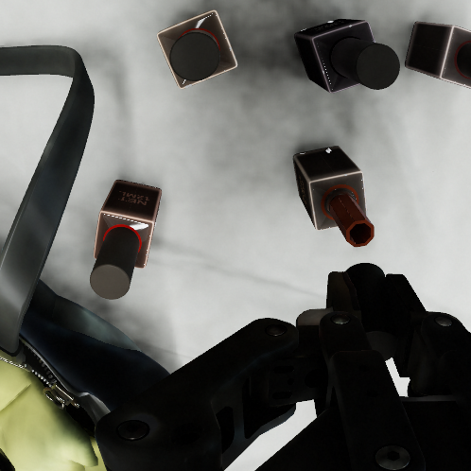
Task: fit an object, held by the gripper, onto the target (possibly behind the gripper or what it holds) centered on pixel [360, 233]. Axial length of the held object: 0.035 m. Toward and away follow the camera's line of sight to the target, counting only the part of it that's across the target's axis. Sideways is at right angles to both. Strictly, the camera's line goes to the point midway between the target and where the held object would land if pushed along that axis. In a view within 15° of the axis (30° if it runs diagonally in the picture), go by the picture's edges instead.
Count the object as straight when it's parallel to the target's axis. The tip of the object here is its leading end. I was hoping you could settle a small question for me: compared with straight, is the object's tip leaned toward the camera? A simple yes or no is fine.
Yes
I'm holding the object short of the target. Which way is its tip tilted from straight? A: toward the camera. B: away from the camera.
A
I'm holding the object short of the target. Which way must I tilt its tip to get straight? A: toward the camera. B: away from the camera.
B
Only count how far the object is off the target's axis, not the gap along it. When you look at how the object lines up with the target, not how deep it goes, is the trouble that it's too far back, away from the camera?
Yes
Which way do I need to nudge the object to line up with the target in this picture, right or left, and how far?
Right, 8.3 mm
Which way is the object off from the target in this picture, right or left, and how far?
Left, 8.3 mm
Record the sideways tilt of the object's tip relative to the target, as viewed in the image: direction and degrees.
Right, 13°
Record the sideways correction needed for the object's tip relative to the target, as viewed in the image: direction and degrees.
Left, 13°
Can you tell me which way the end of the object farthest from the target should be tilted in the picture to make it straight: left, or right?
Right
